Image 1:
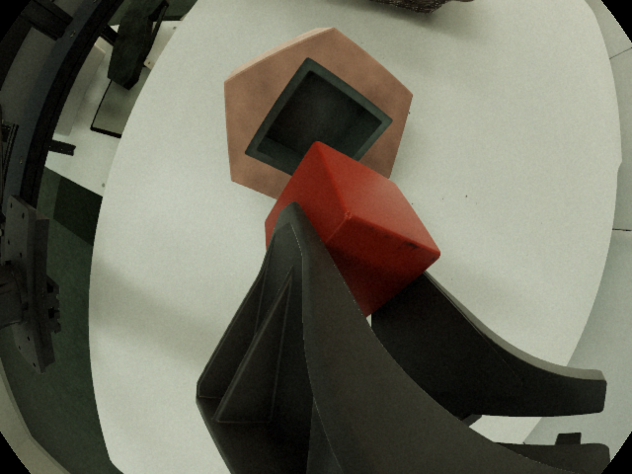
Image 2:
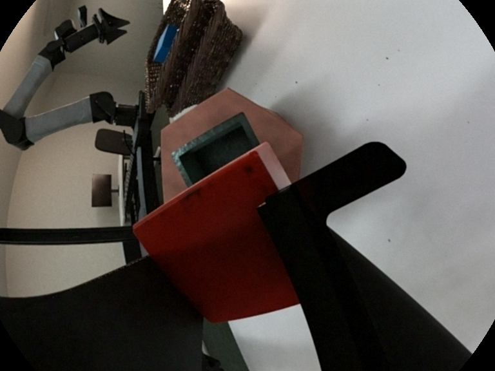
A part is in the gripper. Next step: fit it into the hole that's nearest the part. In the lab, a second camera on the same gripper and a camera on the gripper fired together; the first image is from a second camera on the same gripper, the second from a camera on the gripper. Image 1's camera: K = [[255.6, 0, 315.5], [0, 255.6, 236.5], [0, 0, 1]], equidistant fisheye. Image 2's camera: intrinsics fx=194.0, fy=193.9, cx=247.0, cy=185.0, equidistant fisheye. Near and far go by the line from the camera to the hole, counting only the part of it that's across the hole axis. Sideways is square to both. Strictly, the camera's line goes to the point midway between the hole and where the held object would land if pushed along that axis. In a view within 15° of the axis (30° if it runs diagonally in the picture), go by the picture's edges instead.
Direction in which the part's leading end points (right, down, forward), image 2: [0.16, -0.26, 0.95]

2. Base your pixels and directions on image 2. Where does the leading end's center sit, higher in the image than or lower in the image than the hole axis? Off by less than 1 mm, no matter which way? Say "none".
Lower
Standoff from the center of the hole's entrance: 29 mm
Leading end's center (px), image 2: [249, 207]
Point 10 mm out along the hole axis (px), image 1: [324, 141]

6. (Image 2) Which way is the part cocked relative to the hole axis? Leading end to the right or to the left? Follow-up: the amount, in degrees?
0 degrees

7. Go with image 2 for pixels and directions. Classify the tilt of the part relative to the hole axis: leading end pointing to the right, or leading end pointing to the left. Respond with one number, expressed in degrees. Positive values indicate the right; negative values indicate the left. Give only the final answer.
0
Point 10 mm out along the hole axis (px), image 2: [219, 176]
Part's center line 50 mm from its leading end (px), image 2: [225, 267]
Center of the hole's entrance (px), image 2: [224, 173]
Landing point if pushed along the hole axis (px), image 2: [255, 191]
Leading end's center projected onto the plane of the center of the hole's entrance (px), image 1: [319, 171]
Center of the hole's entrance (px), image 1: [320, 133]
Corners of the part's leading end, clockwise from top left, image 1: [315, 138], [395, 182], [340, 245], [263, 221]
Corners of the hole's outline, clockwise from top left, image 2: [178, 156], [239, 121], [274, 191], [211, 218]
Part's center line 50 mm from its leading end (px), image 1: [359, 283]
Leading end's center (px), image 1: [330, 201]

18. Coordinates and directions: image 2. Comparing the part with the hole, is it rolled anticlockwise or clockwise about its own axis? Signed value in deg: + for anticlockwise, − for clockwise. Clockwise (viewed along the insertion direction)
+4

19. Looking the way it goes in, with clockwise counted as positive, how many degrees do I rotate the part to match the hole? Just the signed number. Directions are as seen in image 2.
+4
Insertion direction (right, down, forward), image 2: [0.15, -0.26, 0.95]
